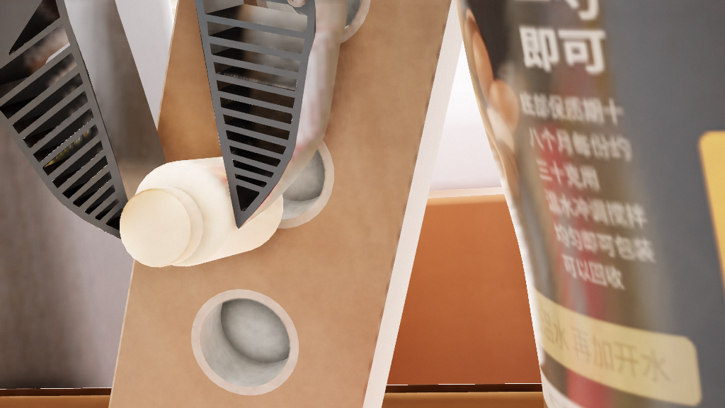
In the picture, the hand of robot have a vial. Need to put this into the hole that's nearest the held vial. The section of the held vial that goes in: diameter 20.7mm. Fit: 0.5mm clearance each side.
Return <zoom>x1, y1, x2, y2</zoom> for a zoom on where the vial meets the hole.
<zoom>120, 50, 390, 320</zoom>
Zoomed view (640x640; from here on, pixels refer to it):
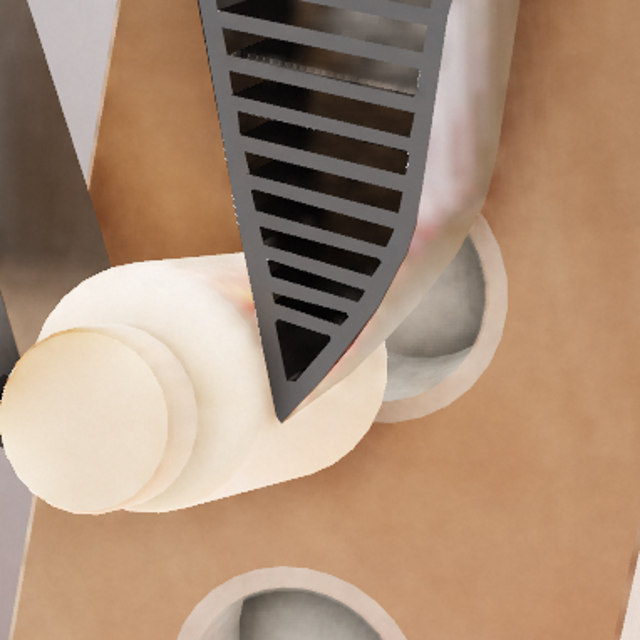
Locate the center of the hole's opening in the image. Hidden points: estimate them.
[373, 288]
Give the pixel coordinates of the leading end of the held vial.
[284, 363]
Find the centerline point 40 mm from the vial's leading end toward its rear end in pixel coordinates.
[129, 395]
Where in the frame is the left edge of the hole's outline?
[261, 282]
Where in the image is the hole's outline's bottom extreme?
[375, 401]
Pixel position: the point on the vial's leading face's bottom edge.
[279, 475]
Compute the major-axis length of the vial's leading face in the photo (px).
226 px
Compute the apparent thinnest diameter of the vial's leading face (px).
212 px
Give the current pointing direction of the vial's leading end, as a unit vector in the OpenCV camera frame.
[0.25, -0.06, 0.97]
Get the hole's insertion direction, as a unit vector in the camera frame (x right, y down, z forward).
[0.22, -0.25, 0.94]
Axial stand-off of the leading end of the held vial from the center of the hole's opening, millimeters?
14.8 mm
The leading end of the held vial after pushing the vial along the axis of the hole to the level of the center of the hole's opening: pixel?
[329, 323]
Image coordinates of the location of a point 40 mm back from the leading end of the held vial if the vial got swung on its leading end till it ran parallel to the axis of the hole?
[144, 487]
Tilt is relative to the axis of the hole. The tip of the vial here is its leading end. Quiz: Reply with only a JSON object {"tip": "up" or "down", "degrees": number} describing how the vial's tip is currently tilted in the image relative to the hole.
{"tip": "down", "degrees": 11}
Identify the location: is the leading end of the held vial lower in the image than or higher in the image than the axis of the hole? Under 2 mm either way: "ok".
lower
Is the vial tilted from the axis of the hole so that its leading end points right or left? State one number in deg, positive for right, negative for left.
+2
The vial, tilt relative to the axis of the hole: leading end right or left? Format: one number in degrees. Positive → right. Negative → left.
+2
